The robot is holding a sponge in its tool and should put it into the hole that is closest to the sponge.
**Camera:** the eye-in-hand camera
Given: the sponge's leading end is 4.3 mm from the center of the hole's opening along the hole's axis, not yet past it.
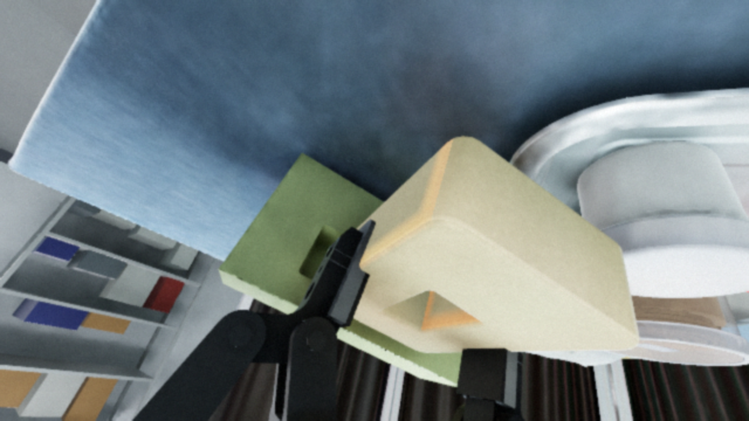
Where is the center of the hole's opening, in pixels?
(365, 275)

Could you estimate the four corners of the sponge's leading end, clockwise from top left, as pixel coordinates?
(339, 248), (429, 299), (417, 352), (314, 299)

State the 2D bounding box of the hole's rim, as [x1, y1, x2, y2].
[297, 223, 422, 329]

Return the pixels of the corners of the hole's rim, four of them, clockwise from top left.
(324, 223), (422, 278), (407, 329), (297, 272)

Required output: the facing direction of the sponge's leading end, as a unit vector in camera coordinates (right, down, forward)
[-0.45, 0.40, 0.80]

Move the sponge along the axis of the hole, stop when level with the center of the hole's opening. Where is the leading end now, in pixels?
(374, 300)

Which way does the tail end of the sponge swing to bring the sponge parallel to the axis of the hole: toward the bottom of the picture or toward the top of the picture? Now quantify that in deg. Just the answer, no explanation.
1.0° down

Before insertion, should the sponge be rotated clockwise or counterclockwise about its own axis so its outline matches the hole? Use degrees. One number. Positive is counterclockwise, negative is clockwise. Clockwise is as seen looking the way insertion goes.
0.0

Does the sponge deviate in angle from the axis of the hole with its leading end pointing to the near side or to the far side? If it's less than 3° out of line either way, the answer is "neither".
Near side

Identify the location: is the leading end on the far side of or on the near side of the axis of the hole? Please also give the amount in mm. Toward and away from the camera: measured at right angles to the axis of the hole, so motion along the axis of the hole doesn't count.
1 mm to the far side
